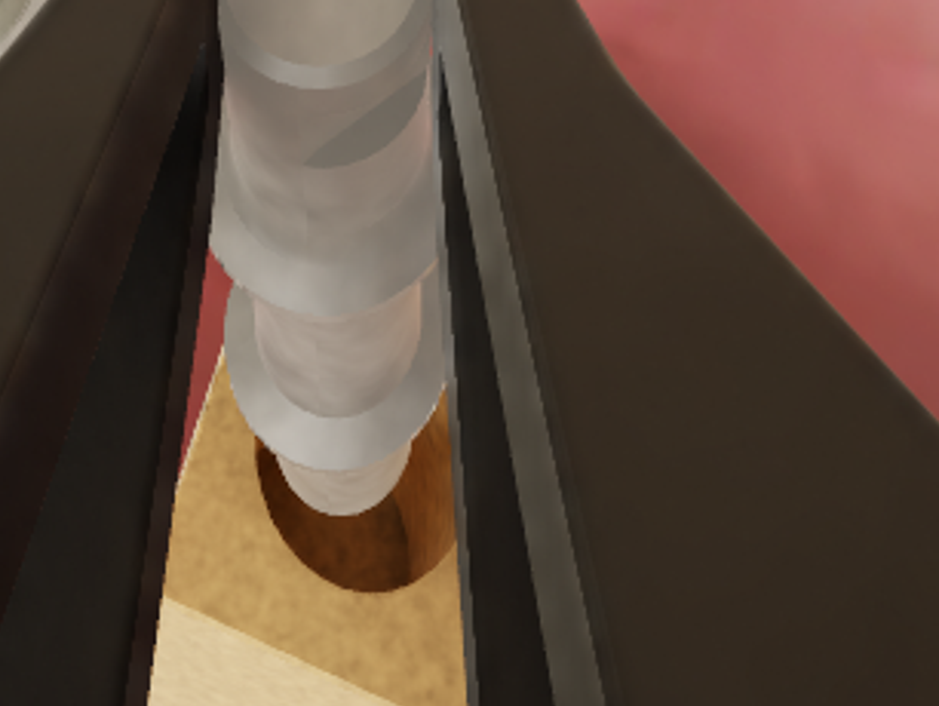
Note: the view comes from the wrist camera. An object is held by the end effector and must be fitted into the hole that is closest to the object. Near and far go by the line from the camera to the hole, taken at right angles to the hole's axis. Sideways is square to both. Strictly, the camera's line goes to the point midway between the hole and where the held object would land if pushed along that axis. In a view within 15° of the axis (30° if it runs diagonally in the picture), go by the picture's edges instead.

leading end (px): (343, 427)
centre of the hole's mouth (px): (366, 443)
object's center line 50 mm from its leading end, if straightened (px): (445, 206)
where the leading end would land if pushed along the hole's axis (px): (333, 448)
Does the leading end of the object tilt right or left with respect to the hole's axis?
right
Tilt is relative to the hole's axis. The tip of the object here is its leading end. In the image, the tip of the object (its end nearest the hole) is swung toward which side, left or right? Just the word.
right
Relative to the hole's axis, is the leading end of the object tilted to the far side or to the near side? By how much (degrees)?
far side, 11.4°
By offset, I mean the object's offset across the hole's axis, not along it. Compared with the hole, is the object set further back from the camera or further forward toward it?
Further forward
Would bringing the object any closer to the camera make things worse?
Yes
